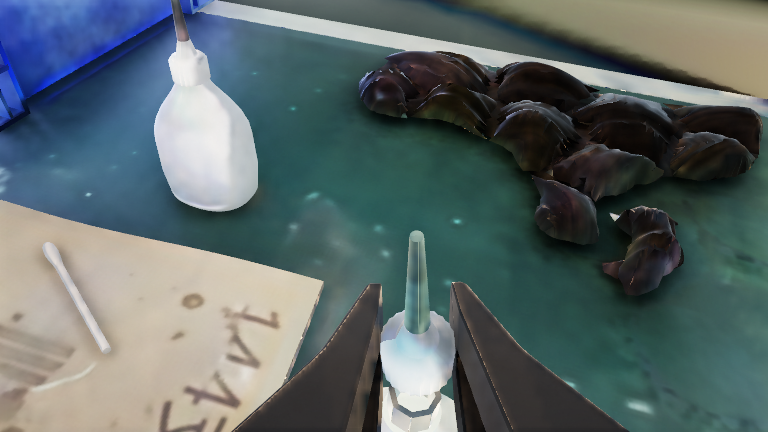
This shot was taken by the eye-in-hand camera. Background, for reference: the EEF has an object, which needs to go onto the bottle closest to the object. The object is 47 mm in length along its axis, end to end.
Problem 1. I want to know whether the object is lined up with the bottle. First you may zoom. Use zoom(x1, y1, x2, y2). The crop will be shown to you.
zoom(310, 182, 560, 432)
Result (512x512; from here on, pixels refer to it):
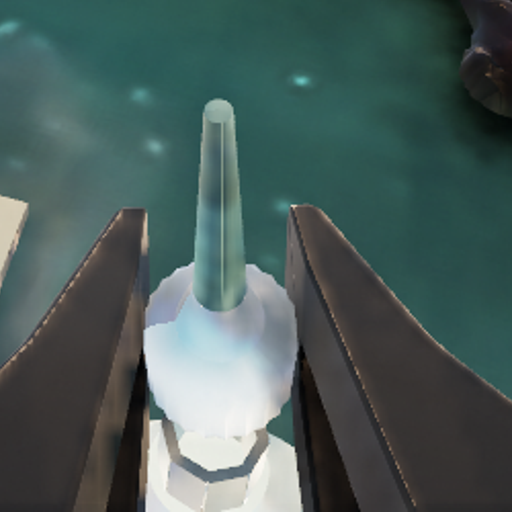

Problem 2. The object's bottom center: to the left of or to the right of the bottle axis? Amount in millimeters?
0.7 mm left

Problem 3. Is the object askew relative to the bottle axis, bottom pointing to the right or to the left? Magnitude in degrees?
4° right

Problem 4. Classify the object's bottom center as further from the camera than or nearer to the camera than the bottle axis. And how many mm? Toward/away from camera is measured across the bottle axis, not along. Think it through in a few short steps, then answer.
Bottom at [220, 366], bottle at [214, 431]
Gap along the axis ≈ 9.6 mm
Pushed straight on, it lands at [212, 411]
Its miss has a component of 19.0 px further from the camera
Scale that way ≈ 8.02 px/mm
Offset = 19.0 / 8.02 = 2.4 mm
=> 2.4 mm further

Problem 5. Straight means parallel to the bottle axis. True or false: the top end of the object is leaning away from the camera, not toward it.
False

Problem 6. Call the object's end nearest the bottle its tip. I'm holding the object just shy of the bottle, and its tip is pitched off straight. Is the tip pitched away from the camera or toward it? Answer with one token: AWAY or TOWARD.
AWAY

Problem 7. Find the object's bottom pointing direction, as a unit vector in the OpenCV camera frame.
[0.05, 0.62, 0.78]

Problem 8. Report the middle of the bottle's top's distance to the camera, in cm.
12.8 cm

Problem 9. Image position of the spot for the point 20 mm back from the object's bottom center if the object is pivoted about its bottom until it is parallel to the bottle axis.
[240, 253]
